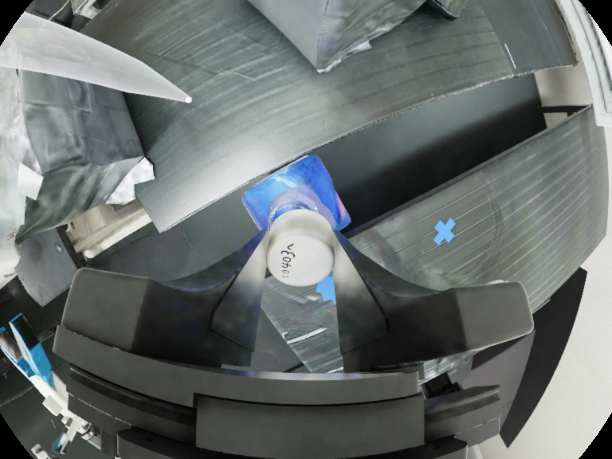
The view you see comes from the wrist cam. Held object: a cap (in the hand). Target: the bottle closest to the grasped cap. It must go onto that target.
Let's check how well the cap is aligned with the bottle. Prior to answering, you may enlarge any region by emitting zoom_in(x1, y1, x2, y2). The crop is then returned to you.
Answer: zoom_in(250, 180, 380, 310)
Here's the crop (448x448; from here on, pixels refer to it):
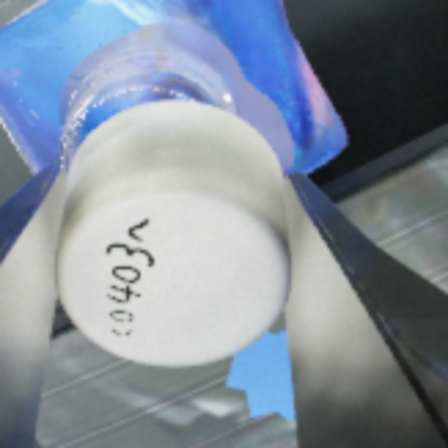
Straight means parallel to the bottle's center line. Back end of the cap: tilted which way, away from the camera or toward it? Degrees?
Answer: Away from the camera, 14°
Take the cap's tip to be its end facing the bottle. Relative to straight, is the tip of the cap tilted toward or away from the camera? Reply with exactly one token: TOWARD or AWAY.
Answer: TOWARD
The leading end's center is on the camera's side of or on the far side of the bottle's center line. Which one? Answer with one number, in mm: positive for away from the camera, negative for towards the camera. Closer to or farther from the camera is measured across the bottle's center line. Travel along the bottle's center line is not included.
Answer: 3.4
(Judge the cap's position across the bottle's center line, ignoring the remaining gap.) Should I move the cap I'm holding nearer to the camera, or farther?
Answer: I should move it nearer.
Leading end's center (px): (175, 197)
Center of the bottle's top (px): (144, 169)
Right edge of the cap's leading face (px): (284, 201)
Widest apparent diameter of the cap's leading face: 219 px
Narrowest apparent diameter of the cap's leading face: 182 px
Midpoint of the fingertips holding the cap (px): (167, 183)
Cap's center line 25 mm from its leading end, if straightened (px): (176, 250)
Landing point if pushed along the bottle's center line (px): (174, 187)
